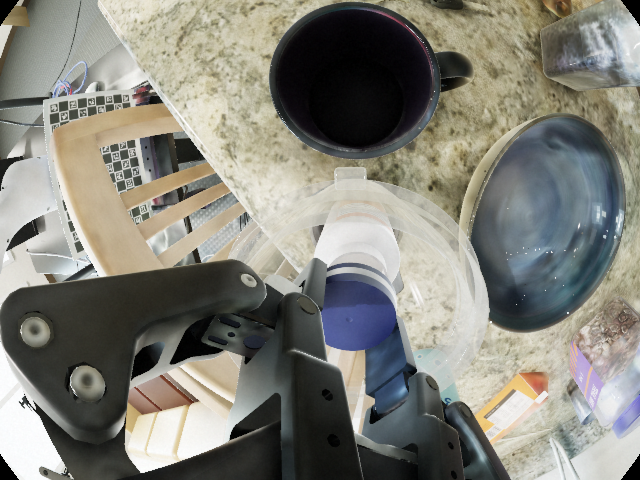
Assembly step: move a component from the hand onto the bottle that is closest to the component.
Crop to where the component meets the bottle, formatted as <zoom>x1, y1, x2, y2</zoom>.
<zoom>280, 210, 440, 370</zoom>
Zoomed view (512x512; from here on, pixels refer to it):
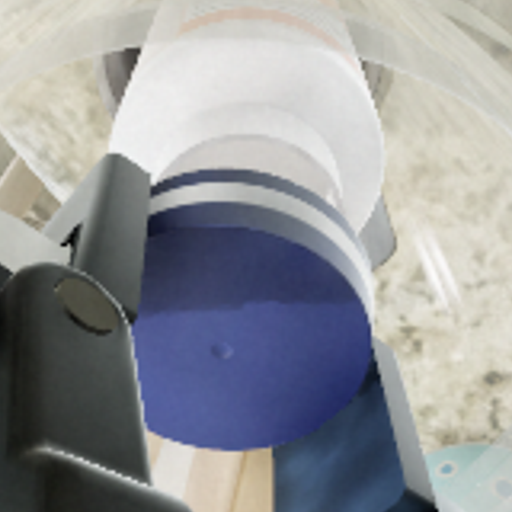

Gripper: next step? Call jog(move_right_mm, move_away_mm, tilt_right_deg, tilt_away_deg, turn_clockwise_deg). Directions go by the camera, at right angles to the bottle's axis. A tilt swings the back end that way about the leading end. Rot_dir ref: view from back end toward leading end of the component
jog(1.7, -1.5, 2, -2, 0)
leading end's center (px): (230, 290)
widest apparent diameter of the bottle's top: 200 px
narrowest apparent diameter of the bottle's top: 173 px
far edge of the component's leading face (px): (225, 392)
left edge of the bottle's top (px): (144, 220)
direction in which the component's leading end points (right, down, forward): [0.18, -0.40, 0.90]
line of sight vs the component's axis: 37 deg
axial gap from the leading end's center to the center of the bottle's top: 16.1 mm
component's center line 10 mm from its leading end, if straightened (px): (227, 332)
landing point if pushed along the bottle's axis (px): (233, 232)
